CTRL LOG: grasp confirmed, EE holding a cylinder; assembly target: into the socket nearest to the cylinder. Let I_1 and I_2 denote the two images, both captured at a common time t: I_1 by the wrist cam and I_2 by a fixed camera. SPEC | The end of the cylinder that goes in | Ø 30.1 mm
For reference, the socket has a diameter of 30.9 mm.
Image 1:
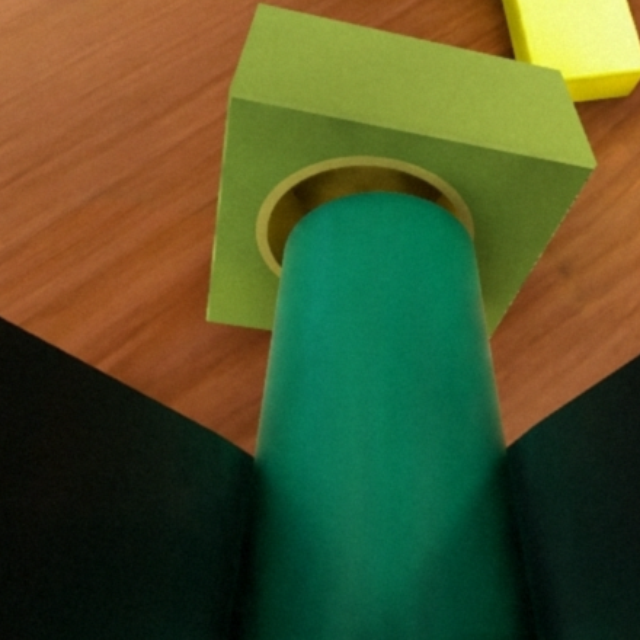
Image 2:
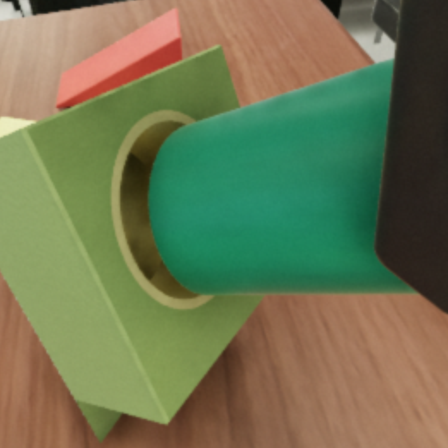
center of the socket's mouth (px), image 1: [365, 240]
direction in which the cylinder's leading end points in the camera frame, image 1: [0.00, -0.67, 0.74]
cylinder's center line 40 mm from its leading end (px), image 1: [379, 535]
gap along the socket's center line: 1.6 mm
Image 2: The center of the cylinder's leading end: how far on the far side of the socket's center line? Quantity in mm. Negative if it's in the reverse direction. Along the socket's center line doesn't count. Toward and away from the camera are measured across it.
3.1
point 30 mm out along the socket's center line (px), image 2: [362, 185]
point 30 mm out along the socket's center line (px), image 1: [358, 422]
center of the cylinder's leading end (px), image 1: [379, 257]
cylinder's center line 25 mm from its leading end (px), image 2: [346, 191]
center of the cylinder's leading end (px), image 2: [203, 211]
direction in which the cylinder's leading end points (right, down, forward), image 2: [-0.74, 0.02, 0.67]
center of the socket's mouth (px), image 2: [184, 211]
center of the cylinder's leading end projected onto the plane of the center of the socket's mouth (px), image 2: [196, 212]
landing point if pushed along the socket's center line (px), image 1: [379, 249]
